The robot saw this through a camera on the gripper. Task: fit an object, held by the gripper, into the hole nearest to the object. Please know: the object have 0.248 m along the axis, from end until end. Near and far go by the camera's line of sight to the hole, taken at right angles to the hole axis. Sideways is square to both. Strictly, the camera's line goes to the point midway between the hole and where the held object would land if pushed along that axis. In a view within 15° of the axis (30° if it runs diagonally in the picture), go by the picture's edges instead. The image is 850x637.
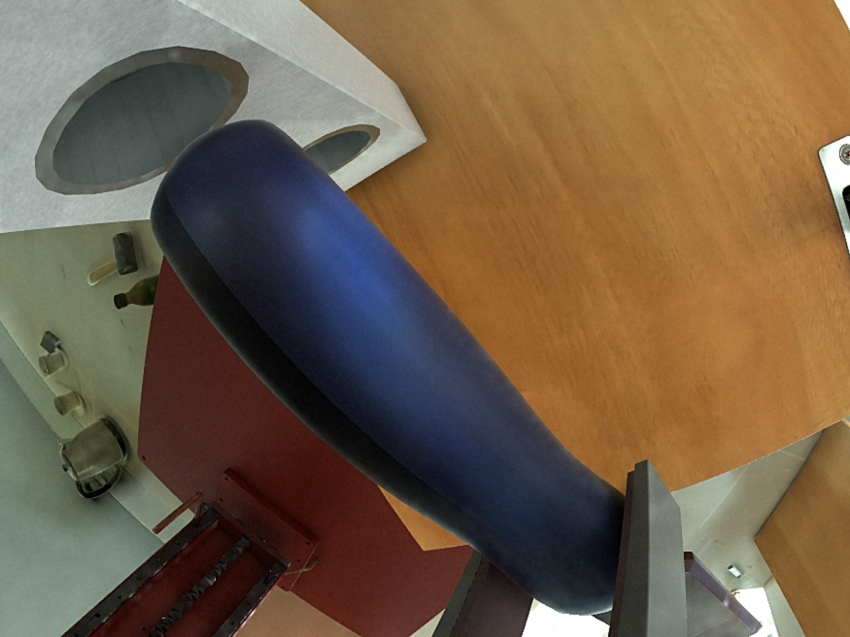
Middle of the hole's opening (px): [142, 130]
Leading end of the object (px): [194, 153]
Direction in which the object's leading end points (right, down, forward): [-0.61, -0.74, -0.28]
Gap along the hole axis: 8.7 mm
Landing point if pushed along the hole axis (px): [179, 112]
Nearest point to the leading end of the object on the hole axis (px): [156, 172]
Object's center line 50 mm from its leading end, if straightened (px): [333, 423]
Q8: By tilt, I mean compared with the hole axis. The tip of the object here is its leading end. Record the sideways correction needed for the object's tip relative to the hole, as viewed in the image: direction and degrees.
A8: Right, 15°
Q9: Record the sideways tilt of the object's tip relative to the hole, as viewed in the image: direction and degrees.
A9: Left, 15°
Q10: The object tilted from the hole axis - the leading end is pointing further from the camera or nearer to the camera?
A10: Nearer
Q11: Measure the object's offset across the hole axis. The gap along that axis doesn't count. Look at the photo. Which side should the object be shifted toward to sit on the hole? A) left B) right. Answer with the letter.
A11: A
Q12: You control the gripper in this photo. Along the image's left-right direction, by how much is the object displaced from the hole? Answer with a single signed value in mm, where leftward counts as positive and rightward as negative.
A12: -7.2 mm
